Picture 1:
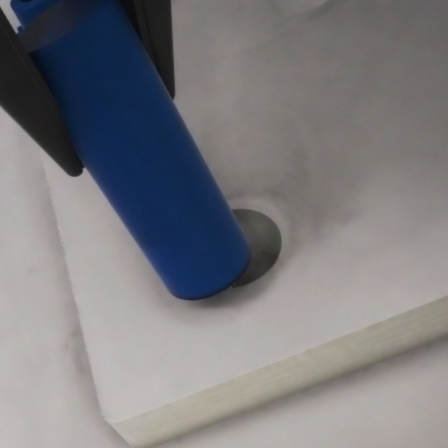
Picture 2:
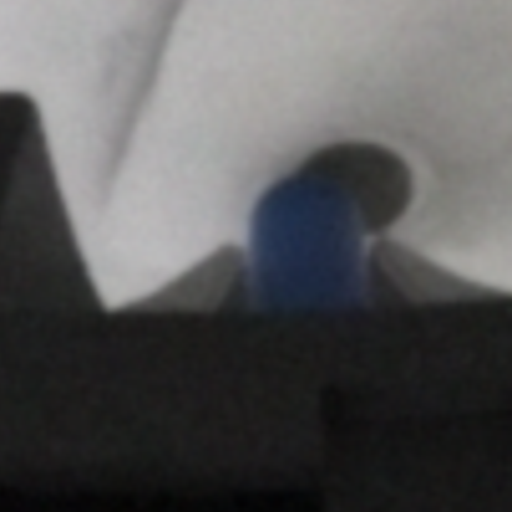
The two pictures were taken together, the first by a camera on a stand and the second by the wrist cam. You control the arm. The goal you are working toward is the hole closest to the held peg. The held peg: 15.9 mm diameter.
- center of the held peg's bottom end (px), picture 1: (207, 266)
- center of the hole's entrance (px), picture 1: (231, 246)
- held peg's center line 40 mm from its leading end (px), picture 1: (92, 75)
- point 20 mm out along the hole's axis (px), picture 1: (201, 174)
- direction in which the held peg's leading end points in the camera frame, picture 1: [0.51, 0.67, 0.53]
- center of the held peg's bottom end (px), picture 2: (306, 225)
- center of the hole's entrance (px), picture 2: (352, 190)
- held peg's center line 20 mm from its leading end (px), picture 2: (308, 287)
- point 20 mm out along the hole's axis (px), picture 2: (358, 279)
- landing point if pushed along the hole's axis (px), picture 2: (305, 207)
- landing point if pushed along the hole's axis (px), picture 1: (213, 279)
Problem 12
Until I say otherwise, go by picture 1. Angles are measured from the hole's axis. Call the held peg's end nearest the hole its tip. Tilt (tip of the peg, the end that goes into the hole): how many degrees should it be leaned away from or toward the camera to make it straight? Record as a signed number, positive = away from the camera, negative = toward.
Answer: 12.9°
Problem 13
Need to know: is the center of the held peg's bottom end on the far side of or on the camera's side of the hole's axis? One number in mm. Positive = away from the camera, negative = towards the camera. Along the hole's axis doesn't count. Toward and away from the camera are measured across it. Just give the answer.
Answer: -5
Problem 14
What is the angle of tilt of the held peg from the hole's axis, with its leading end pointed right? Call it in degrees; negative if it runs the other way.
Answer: +4.8
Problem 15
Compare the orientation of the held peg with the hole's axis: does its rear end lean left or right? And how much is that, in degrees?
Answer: left, 4.8°
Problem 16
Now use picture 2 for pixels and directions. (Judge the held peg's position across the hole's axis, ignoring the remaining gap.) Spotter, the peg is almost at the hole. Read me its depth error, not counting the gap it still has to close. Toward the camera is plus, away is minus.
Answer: -3 mm
